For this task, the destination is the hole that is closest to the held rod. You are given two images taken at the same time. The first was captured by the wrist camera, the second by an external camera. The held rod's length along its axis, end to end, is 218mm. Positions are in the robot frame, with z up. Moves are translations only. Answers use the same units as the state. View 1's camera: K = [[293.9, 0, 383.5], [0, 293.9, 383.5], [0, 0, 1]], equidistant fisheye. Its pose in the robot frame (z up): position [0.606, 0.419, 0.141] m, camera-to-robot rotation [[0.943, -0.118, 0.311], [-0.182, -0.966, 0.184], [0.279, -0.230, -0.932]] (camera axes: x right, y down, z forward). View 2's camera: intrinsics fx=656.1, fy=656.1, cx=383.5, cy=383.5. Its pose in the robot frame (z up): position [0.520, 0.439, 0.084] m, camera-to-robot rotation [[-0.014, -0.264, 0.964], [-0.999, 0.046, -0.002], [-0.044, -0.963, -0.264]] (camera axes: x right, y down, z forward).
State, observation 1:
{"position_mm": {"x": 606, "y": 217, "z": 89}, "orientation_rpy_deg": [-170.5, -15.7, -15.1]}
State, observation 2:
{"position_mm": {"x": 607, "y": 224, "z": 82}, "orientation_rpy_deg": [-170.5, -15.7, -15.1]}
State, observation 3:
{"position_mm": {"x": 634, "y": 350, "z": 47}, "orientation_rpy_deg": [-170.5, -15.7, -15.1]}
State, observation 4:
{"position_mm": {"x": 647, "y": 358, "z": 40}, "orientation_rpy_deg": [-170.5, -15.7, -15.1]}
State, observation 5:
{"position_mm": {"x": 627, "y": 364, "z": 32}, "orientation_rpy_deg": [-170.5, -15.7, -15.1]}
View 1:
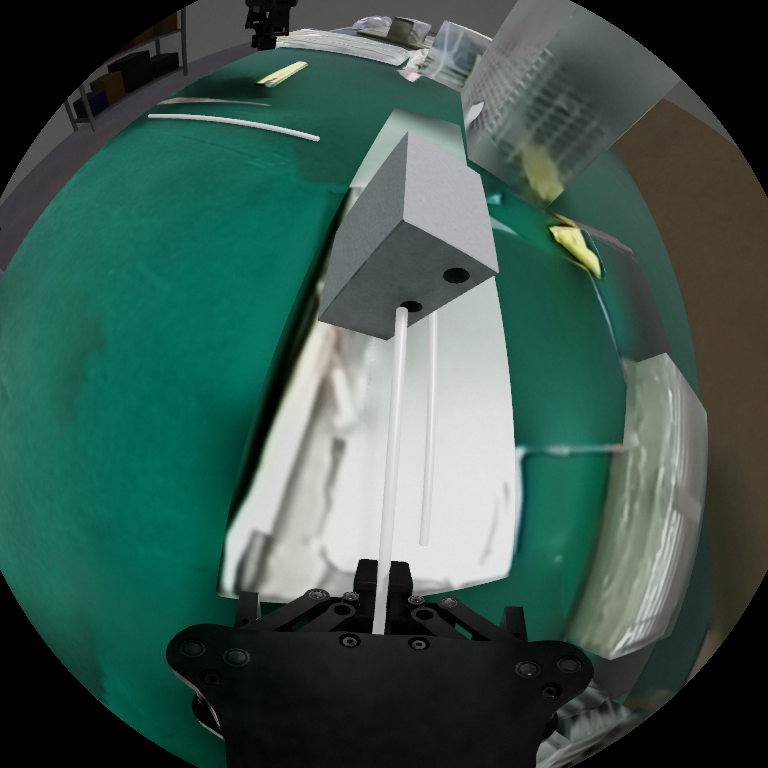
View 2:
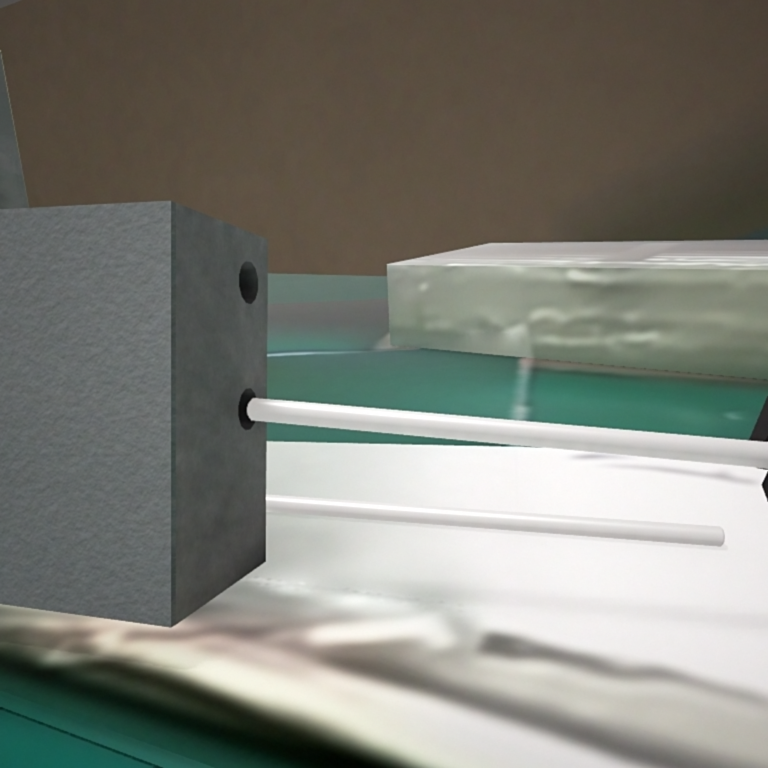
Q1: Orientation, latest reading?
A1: [-170.5, -15.7, -15.1]
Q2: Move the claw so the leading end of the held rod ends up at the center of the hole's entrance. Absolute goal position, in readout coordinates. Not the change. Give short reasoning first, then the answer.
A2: Now at {"x": 627, "y": 364, "z": 32}
Move by {"x": 5, "y": 2, "z": -2}
x: 627 + 5 = 632
y: 364 + 2 = 366
z: 32 - 2 = 30
Answer: {"x": 632, "y": 366, "z": 30}
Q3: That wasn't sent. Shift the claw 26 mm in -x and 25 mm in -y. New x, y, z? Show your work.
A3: Now at {"x": 627, "y": 364, "z": 32}
Move by {"x": -26, "y": -25, "z": 0}
x: 627 - 26 = 601
y: 364 - 25 = 339
z: 32 + 0 = 32
Answer: {"x": 601, "y": 339, "z": 32}
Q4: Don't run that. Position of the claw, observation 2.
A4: {"x": 607, "y": 224, "z": 82}
